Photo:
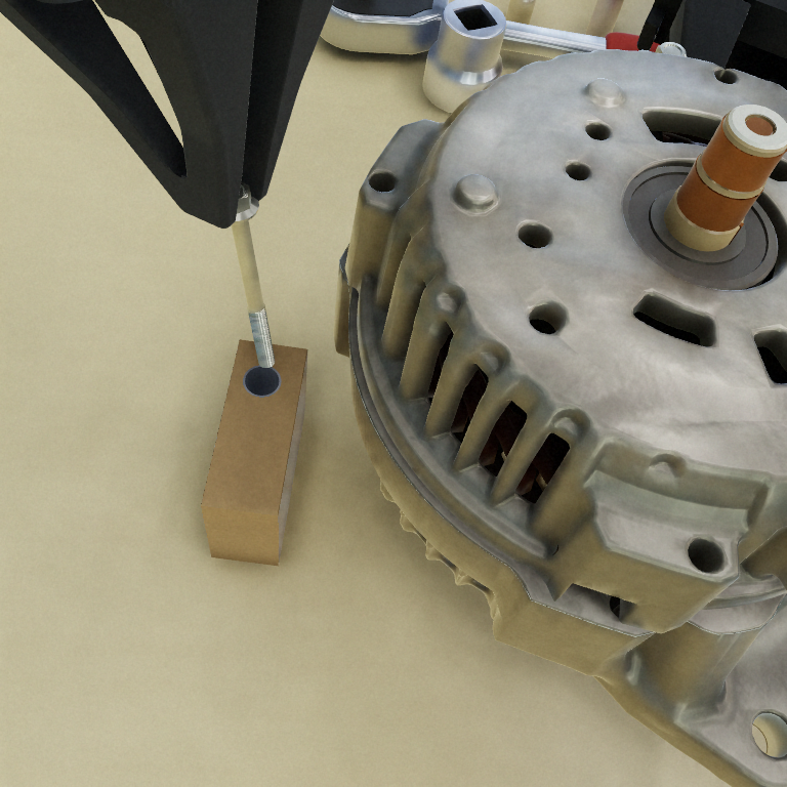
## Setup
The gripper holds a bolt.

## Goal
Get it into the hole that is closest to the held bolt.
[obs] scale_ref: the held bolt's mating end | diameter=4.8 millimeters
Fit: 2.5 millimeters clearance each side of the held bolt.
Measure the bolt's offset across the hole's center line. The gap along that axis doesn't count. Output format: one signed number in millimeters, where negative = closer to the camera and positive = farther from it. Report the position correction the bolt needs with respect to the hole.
-5.2
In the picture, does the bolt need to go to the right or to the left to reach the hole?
It needs to go to the left.
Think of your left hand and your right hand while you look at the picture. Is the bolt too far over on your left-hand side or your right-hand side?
It's too far over on the right-hand side.
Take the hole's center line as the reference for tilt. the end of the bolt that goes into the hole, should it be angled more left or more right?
left
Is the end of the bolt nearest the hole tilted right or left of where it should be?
right
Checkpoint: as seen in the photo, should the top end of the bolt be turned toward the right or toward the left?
right
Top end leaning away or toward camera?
away
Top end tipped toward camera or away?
away
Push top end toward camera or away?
toward
